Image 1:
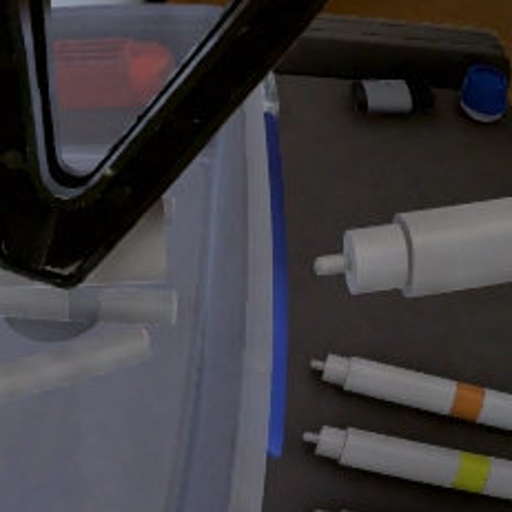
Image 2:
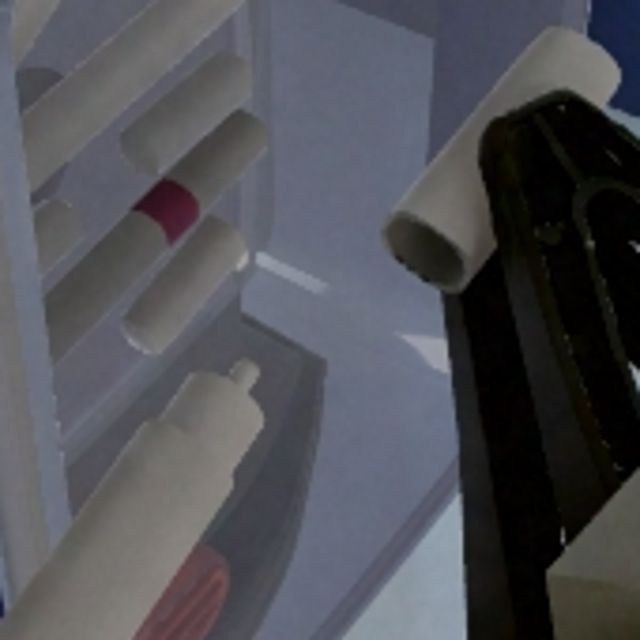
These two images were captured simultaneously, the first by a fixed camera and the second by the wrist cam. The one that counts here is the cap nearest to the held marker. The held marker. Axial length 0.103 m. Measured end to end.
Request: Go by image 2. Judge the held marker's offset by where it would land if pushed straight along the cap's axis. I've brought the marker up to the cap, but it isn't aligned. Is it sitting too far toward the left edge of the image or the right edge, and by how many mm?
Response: The left edge, 7.6 mm
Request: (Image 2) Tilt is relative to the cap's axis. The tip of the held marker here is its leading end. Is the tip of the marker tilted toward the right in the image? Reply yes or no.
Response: no
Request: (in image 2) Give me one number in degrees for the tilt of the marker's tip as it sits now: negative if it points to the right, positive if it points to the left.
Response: +4°
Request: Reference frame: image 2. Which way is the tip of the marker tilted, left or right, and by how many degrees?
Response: Left, 4 degrees
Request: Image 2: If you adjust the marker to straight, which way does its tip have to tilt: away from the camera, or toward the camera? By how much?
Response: Toward the camera, 5 degrees
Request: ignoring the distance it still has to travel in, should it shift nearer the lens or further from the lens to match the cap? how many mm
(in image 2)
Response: nearer the lens, 2.7 mm
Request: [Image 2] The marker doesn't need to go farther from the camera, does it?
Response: No, it doesn't.
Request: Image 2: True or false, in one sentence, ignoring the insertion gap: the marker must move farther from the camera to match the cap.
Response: False, it must not move farther from the camera.
